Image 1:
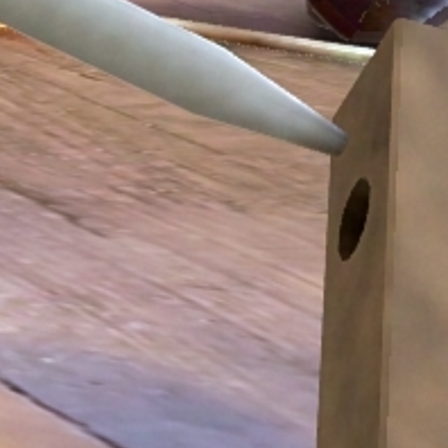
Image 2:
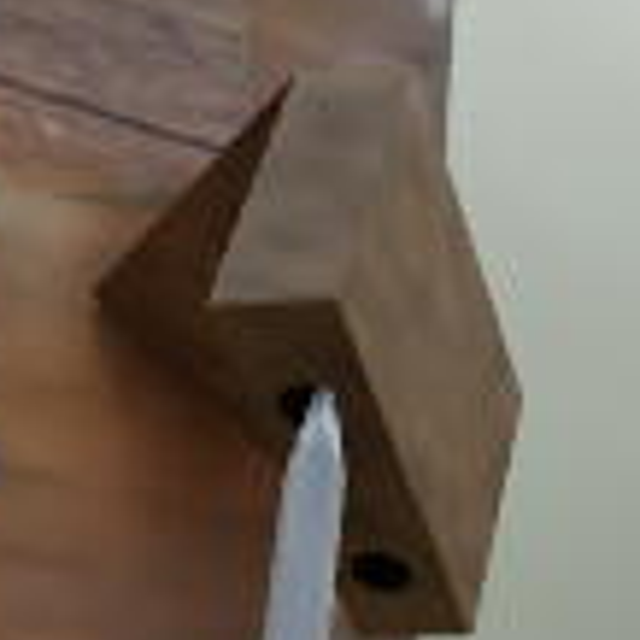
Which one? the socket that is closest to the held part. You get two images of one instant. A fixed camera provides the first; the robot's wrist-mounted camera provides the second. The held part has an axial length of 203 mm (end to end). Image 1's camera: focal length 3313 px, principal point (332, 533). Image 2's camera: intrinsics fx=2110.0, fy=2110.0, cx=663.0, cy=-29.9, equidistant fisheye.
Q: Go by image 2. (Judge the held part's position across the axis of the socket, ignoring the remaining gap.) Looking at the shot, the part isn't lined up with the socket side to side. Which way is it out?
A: Right
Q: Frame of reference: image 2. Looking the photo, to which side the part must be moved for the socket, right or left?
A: Left
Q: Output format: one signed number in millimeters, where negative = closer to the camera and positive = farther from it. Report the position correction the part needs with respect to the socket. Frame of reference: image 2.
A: 5.1
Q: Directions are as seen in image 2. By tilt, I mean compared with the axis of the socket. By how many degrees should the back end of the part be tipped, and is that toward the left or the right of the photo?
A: 5°, toward the left.
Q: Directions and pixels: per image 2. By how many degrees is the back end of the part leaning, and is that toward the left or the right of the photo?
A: 5°, toward the right.
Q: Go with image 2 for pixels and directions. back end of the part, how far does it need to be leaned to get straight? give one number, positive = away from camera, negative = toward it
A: +9°
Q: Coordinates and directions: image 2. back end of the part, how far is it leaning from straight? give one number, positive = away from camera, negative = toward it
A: -9°
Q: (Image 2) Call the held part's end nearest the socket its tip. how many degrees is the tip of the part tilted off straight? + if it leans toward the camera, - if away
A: -9°
